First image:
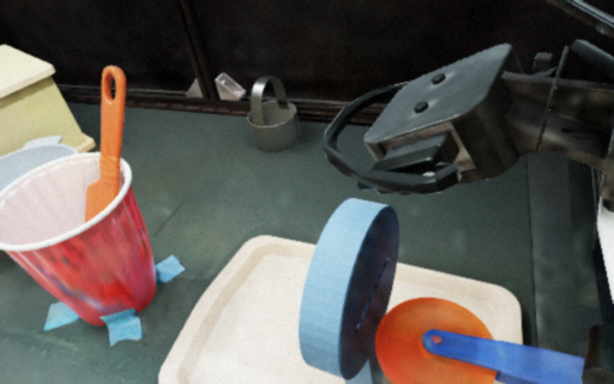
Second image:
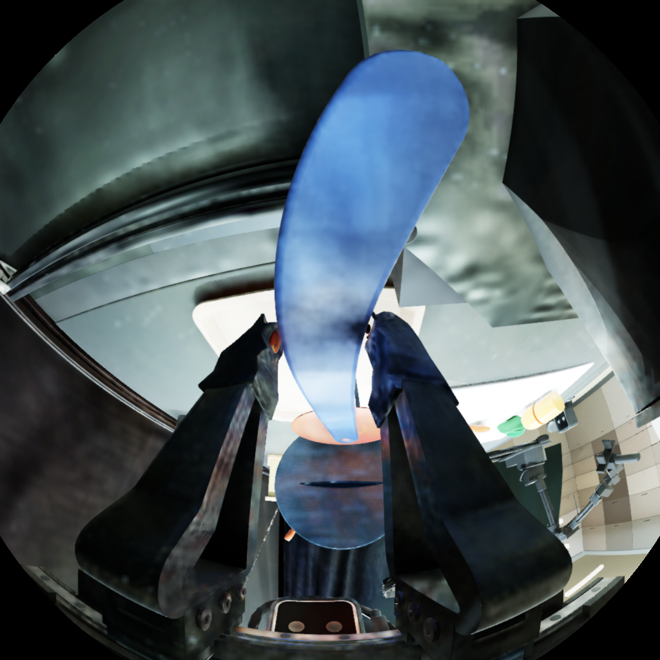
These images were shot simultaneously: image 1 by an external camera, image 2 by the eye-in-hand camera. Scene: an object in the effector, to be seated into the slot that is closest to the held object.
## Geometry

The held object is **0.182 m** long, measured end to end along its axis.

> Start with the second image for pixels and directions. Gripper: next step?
Tilt the object's back end 4.3° toward the bottom of the picture, pivoting on its leading end. Move the object 2.1 mm to the left and 26.5 mm toward the bottom of the picture. Then push it straight in.
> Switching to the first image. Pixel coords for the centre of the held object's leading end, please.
[378, 326]
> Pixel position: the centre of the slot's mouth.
[373, 291]
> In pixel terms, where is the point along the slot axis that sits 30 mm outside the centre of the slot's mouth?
[434, 308]
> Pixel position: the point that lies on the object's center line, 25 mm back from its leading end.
[425, 343]
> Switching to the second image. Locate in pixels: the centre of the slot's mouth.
[342, 484]
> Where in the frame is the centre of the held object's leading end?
[344, 444]
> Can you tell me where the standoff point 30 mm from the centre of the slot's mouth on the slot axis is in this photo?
[342, 480]
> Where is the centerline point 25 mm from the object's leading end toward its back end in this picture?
[345, 431]
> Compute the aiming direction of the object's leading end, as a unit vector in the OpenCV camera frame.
[0.03, 0.67, 0.75]
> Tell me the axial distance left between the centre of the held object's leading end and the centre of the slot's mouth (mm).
2.1
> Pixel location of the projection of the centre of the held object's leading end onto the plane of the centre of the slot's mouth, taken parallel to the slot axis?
[344, 444]
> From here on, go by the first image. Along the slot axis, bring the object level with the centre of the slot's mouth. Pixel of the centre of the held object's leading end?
[374, 325]
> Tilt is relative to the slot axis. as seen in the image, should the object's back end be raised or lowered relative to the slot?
it should be raised.
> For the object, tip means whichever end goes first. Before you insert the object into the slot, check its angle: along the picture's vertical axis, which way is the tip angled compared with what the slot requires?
Up
